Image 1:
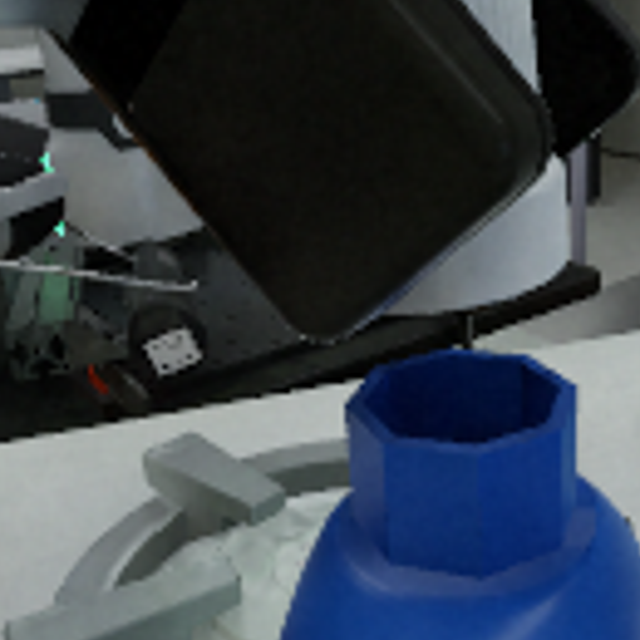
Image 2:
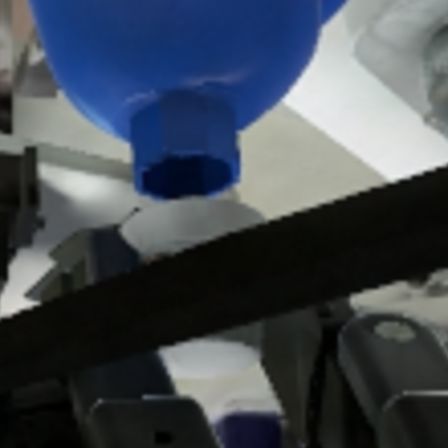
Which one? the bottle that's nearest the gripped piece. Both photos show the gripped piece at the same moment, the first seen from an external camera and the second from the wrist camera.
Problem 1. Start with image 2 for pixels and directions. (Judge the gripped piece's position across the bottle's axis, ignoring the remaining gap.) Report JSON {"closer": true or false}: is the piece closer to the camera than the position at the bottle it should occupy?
{"closer": true}
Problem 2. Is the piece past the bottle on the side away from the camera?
No
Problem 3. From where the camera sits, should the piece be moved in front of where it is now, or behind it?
behind
